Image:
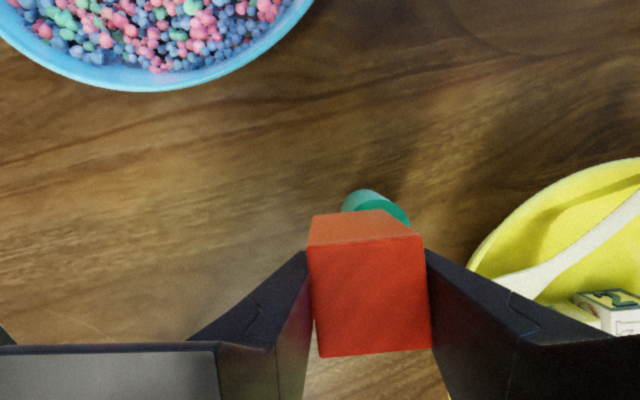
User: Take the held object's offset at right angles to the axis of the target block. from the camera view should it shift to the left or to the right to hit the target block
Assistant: to the right

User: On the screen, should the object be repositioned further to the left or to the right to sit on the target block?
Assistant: It should be repositioned further to the right.

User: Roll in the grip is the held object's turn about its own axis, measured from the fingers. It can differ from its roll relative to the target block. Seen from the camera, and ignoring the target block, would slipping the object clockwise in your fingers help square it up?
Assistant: Yes

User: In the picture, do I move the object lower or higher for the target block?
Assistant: Move it higher in the picture.

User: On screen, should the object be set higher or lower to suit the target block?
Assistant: higher
